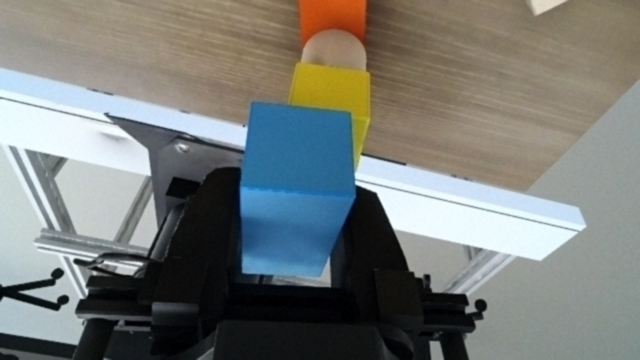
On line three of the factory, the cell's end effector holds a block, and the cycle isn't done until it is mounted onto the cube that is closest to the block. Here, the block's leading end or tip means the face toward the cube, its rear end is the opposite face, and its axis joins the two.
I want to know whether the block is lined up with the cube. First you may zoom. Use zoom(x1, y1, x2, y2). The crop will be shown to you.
zoom(150, 50, 400, 300)
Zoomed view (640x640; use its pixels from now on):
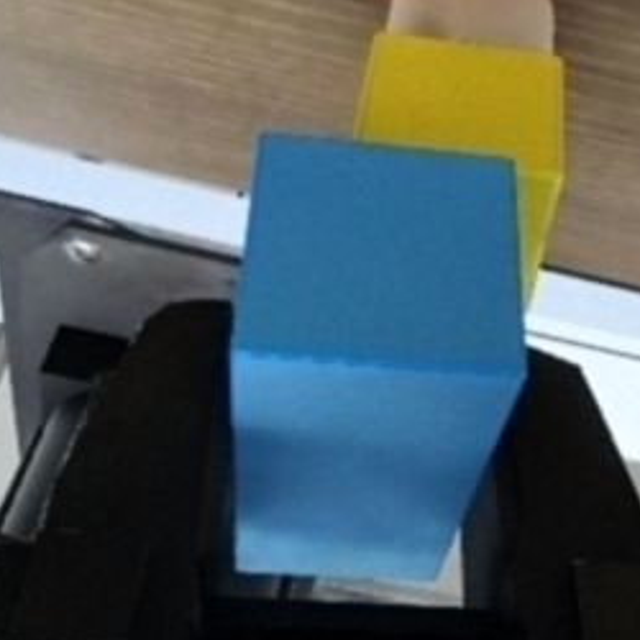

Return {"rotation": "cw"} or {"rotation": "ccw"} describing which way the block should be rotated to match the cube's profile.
{"rotation": "ccw"}

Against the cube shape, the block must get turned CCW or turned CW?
CCW

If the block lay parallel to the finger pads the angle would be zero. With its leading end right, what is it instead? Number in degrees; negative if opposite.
0

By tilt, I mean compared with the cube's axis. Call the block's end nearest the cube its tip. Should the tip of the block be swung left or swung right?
It should be swung right.

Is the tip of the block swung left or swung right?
It's swung left.

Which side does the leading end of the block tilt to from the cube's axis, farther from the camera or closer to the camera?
closer

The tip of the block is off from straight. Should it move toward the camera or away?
away

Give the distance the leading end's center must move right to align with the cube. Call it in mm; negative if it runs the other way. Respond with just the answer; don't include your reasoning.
10

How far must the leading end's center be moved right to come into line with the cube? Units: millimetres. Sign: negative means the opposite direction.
10

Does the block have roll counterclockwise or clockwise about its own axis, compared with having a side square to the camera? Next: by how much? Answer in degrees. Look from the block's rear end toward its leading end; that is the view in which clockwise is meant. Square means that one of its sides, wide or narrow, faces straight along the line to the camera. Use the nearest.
clockwise, 4°

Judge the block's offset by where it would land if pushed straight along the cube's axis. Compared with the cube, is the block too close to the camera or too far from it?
Too far

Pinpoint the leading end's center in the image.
[366, 295]

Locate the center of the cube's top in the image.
[445, 239]

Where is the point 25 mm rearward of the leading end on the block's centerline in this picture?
[358, 457]

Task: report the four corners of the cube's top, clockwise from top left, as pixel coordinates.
[347, 144], [565, 172], [529, 320], [342, 296]

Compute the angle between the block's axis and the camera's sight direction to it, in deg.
55°

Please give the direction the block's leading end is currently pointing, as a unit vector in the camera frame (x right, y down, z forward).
[0.00, -0.84, 0.55]

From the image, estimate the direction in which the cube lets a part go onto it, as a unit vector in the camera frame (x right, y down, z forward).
[0.08, -0.75, 0.66]

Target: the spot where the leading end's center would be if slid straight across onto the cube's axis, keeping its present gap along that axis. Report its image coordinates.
[439, 294]

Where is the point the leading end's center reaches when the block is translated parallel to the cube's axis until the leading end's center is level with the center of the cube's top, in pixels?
[376, 240]

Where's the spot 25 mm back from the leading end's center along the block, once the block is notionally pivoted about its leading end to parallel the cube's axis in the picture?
[340, 442]
